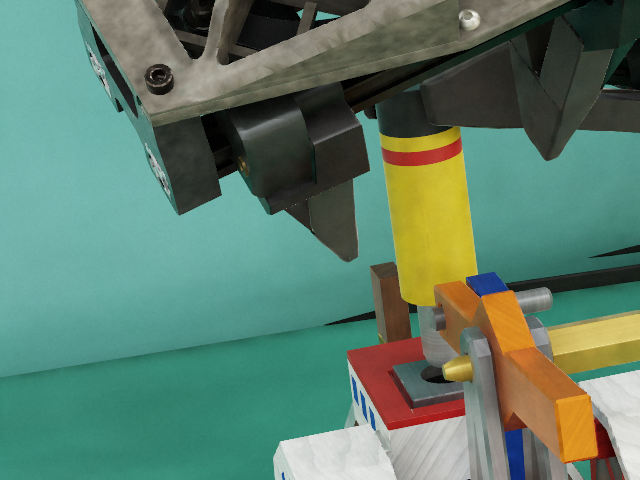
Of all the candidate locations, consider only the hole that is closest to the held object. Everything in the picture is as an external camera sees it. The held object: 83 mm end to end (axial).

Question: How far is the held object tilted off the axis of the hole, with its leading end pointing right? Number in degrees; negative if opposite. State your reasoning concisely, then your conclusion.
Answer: Leading end at (448, 359)
50 mm back along its center line: (427, 193)
If it were straight, that would be at (430, 193)
The difference has a component of 2.7 px left
At about 3.65 px/mm, that's 2.7 / 3.65 = 0.7 mm
Its top leans asin(0.7 / 50) = 1° that way, so its leading end points right
Final answer: 1

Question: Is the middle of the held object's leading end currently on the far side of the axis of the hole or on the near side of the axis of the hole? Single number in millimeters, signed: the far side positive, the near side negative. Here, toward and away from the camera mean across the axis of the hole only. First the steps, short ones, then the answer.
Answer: Leading end at (448, 359), hole at (446, 372)
Gap along the axis ≈ 2.0 mm
Pushed straight in, it lands at (449, 365)
Its miss has a component of 6.4 px to the far side
Scale that way ≈ 1.43 px/mm
Offset = 6.4 / 1.43 = 4.5 mm
Final answer: 4.5

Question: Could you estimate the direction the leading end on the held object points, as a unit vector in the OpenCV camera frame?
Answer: [0.14, 0.93, 0.34]

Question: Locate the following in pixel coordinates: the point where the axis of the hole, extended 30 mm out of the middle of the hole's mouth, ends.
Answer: (435, 273)

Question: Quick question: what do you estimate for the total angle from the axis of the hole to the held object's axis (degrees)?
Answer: 1°
